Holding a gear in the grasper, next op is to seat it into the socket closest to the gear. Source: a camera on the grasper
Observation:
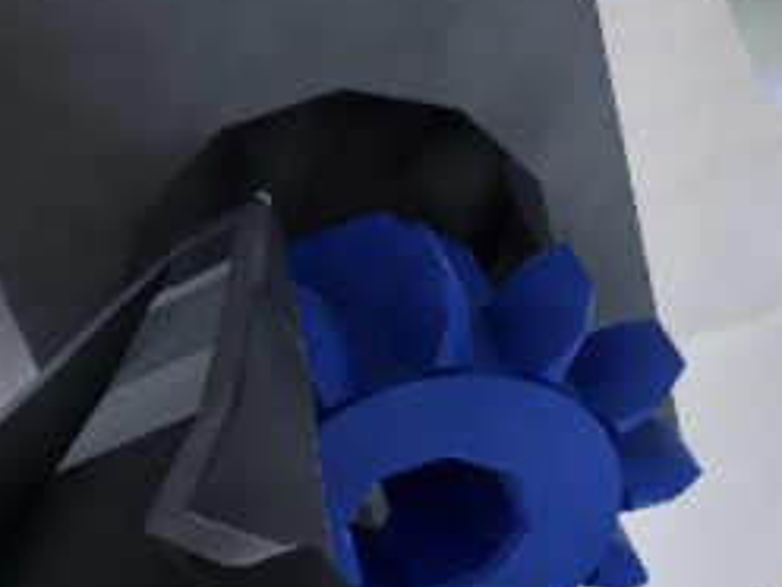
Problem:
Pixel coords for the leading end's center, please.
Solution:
(358, 329)
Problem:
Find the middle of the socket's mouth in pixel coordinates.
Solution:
(343, 301)
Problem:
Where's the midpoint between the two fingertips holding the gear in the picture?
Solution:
(367, 406)
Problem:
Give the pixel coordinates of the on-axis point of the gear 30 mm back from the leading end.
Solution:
(435, 532)
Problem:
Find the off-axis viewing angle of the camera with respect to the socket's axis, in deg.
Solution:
31°
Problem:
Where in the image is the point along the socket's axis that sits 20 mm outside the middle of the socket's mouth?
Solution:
(384, 409)
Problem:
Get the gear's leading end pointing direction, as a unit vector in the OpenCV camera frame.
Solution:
[-0.20, -0.54, 0.82]
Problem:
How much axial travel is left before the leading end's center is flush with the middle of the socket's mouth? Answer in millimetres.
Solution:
2 mm
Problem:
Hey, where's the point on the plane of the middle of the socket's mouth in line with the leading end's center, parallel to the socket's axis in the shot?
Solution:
(355, 319)
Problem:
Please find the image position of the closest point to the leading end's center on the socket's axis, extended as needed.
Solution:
(347, 311)
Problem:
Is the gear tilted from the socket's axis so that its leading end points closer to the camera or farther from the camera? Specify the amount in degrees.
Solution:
Closer, 5°
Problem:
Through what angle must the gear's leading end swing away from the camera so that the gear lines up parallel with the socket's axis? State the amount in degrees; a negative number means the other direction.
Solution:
5
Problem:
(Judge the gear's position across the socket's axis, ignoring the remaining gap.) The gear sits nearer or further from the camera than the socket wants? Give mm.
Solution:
Further, 2 mm.
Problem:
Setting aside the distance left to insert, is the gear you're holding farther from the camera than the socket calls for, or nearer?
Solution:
Farther
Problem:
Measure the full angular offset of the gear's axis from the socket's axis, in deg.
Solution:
5°
